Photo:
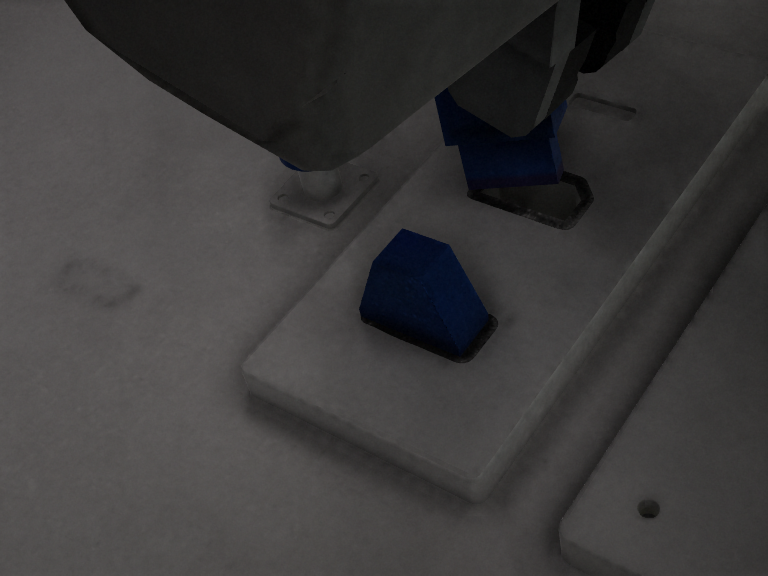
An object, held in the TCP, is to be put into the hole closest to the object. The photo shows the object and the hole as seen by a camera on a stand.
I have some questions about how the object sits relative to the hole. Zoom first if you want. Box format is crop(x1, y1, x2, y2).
crop(420, 90, 600, 270)
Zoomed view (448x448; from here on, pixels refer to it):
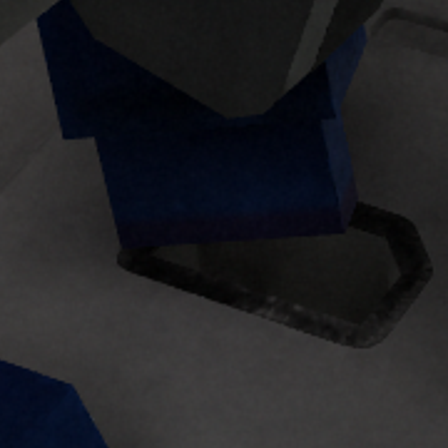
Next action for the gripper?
Tilt the object's rear end 4° right and 14° towards the camera, pivoting on its bottom. Shift the object 2.9 mm right and 1.6 mm towards the camera. Then push it straight in.
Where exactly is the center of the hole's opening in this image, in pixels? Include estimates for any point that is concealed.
(285, 250)
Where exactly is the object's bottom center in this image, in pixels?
(242, 216)
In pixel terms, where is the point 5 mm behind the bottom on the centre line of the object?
(231, 160)
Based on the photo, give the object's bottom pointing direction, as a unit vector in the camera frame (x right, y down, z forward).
[0.24, 0.82, 0.53]
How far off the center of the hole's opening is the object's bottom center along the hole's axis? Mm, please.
2.6 mm
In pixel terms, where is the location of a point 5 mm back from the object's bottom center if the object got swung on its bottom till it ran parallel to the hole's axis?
(236, 168)
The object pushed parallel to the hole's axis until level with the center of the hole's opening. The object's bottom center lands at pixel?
(245, 241)
